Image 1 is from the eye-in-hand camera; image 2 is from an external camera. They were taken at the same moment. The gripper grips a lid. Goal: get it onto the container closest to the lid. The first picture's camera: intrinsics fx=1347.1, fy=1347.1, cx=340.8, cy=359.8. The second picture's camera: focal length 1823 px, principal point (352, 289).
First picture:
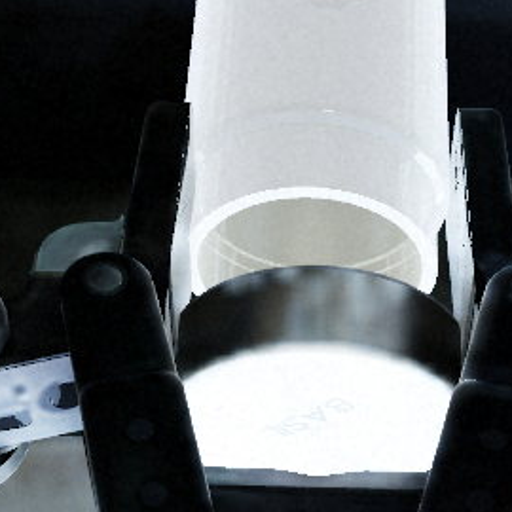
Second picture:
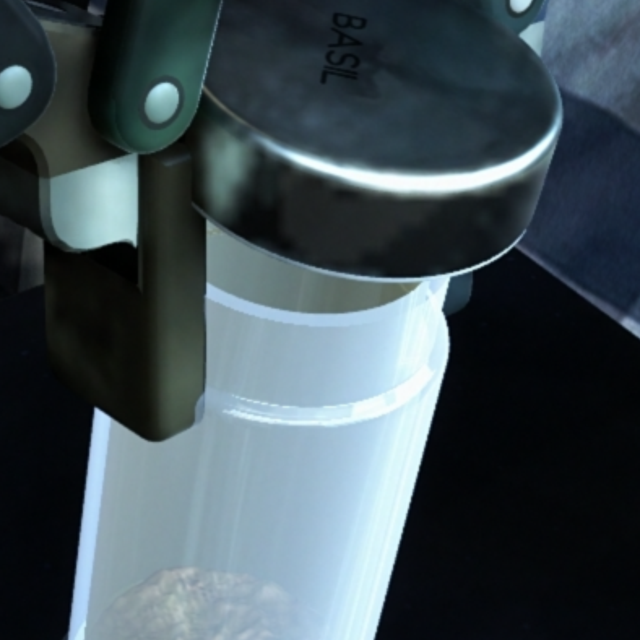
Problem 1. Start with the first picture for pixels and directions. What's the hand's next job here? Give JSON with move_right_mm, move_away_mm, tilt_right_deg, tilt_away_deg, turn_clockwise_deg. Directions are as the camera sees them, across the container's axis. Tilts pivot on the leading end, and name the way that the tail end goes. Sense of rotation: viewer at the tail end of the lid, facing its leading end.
{"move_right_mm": -1.8, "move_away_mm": -4.6, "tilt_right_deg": 0, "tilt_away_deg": -2, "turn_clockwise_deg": 0}
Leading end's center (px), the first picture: (318, 348)
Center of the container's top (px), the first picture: (309, 270)
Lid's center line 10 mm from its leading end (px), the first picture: (316, 407)
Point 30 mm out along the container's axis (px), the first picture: (301, 443)
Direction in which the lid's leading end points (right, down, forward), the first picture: [0.02, -0.86, 0.52]
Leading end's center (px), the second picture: (348, 162)
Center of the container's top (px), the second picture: (297, 223)
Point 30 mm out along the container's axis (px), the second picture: (336, 1)
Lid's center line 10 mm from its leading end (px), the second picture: (365, 90)
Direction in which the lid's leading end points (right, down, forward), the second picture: [-0.20, 0.77, 0.61]
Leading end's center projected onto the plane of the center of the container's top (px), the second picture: (333, 239)
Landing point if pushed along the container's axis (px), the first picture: (320, 289)
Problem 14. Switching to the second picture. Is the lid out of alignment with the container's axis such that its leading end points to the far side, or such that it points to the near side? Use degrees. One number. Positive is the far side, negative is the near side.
+1
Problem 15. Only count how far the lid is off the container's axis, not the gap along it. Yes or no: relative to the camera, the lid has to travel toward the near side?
No
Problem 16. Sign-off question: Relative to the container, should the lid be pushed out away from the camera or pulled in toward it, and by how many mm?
Out away from the camera, 1.8 mm
